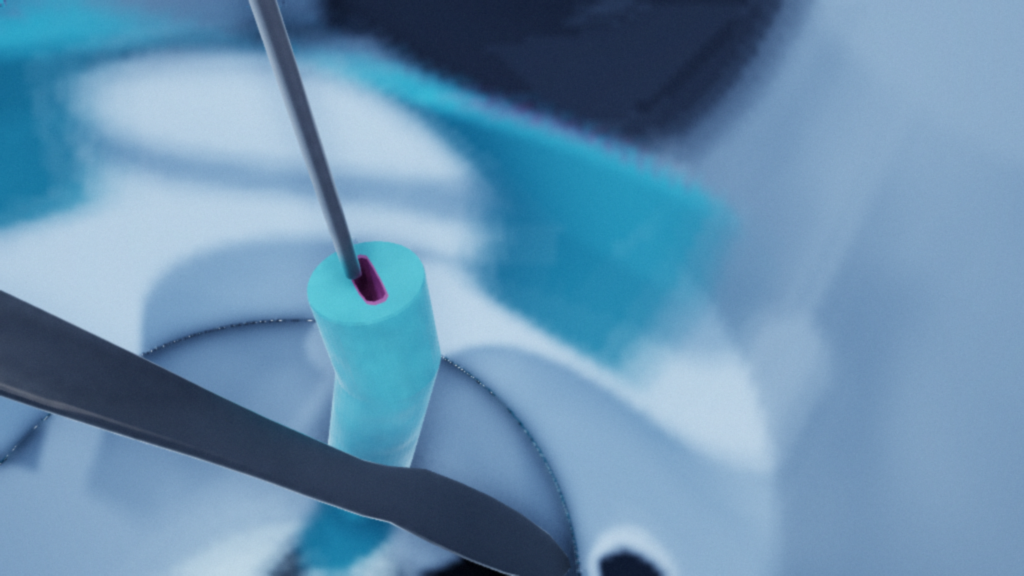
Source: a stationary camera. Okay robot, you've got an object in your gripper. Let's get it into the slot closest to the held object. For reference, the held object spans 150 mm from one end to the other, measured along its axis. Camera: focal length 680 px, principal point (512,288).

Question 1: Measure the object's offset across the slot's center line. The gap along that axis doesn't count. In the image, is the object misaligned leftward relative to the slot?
Yes
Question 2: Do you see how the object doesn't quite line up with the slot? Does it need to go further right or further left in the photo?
It needs to go further right.
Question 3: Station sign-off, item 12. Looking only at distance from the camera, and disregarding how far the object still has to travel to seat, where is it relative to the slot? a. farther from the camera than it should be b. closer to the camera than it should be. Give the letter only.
a
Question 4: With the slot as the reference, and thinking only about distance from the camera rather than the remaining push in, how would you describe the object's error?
Further from the camera than the target
